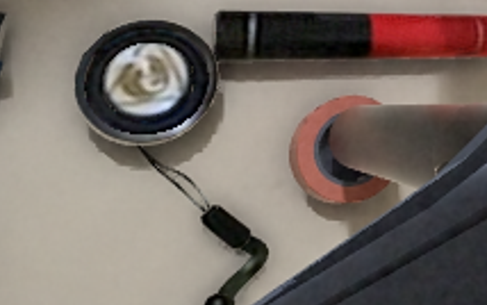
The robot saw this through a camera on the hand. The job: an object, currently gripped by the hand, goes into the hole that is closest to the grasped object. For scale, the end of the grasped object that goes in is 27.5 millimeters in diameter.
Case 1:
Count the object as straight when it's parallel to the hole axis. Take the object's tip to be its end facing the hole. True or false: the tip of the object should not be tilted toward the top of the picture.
True
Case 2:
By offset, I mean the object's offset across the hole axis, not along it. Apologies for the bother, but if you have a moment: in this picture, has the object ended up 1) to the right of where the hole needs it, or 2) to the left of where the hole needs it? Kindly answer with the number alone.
1
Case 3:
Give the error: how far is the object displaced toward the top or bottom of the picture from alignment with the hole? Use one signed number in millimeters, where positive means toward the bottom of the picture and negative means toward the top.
-5 mm
